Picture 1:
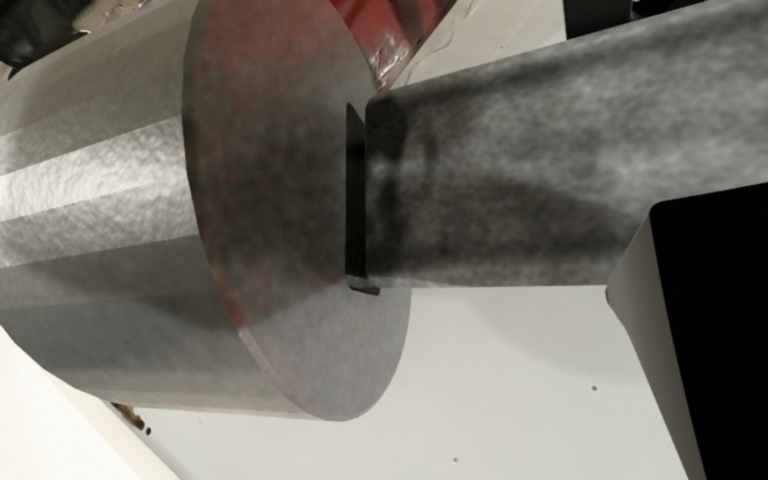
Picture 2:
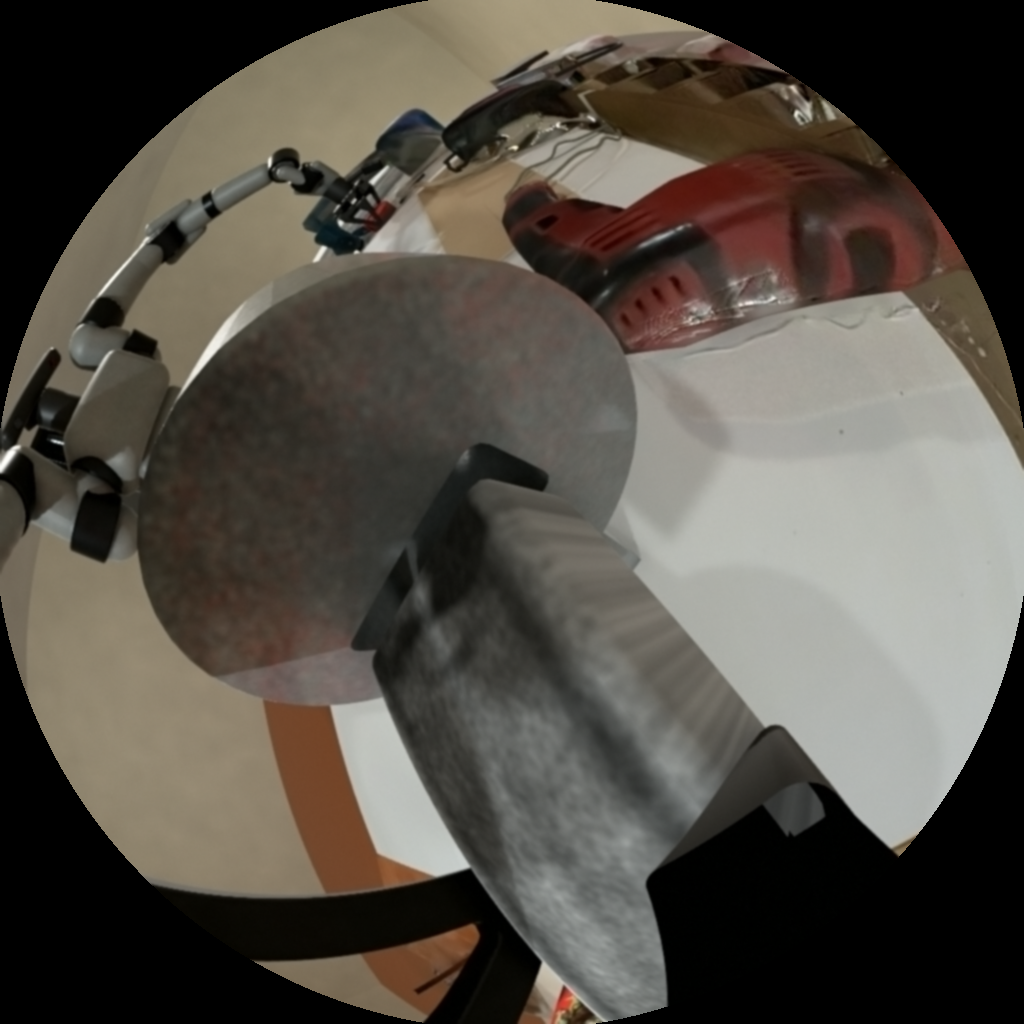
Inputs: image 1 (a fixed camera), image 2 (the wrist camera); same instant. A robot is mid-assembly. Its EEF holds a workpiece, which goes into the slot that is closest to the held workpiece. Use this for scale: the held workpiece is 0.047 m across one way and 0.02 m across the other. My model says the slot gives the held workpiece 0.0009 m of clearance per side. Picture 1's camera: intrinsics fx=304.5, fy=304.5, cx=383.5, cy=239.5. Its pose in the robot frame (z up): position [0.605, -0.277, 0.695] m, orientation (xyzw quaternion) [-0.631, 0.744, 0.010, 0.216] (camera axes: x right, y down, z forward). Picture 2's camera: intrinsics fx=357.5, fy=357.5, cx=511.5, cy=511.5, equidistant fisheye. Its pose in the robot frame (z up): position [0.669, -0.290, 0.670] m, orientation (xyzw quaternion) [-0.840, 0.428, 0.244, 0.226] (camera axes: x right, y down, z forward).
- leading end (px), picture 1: (378, 197)
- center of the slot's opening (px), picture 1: (364, 200)
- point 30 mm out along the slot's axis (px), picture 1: (482, 179)
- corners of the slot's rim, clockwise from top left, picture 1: (346, 96), (376, 143), (380, 297), (345, 288)
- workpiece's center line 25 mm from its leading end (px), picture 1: (478, 183)
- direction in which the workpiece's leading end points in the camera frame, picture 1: [-0.92, 0.08, 0.38]
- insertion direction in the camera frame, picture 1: [-0.94, 0.12, 0.31]
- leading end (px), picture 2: (452, 585)
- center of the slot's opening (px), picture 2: (443, 569)
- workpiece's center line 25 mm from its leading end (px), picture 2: (526, 711)
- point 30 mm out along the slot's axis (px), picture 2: (542, 706)
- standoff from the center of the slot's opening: 4.2 mm
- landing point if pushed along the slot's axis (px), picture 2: (441, 569)
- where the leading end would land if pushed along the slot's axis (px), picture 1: (363, 199)

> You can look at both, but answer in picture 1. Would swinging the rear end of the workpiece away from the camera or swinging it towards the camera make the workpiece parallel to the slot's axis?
away

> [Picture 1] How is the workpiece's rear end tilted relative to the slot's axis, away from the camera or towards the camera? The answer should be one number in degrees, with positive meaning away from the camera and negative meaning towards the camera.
-4

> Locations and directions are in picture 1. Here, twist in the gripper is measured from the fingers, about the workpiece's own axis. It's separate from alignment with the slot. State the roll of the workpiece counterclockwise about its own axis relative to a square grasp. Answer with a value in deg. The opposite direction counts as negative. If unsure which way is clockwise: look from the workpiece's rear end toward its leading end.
7

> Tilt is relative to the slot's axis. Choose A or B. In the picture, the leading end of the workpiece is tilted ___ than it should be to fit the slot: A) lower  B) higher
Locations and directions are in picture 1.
B

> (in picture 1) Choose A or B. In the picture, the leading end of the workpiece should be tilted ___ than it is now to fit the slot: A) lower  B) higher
A

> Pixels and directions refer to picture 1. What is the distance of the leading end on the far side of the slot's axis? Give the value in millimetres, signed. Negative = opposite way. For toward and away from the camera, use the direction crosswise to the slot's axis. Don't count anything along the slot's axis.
-0.5

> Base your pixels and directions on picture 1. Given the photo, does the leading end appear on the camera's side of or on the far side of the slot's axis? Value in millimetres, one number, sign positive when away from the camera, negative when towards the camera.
-0.5

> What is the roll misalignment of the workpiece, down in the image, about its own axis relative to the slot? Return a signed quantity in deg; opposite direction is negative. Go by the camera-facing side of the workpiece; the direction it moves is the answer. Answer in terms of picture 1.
7

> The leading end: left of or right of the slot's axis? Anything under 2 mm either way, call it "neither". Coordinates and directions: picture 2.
neither
